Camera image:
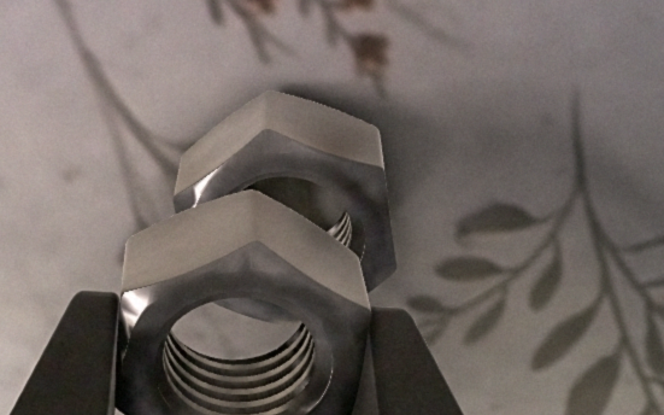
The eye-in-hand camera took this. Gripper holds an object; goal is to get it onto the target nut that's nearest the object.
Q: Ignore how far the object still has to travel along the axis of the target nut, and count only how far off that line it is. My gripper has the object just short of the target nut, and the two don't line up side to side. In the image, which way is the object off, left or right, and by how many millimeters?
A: Left, 4.9 mm
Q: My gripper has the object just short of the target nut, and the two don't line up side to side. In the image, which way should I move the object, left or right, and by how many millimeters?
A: Right, 4.9 mm
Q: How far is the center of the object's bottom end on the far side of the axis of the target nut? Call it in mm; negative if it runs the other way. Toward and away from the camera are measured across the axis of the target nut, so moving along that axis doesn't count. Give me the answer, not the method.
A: 0.5
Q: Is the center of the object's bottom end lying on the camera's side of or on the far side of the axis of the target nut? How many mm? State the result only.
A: far side, 0.5 mm
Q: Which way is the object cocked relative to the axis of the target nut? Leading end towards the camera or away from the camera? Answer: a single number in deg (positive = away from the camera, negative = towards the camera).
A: 2
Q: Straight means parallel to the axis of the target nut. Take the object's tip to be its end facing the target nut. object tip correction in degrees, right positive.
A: 5
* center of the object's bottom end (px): [236, 296]
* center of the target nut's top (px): [285, 241]
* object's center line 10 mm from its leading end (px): [239, 355]
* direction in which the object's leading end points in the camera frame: [-0.03, -0.53, 0.85]
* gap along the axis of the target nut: 10.1 mm
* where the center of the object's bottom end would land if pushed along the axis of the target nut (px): [240, 242]
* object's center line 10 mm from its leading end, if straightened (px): [230, 357]
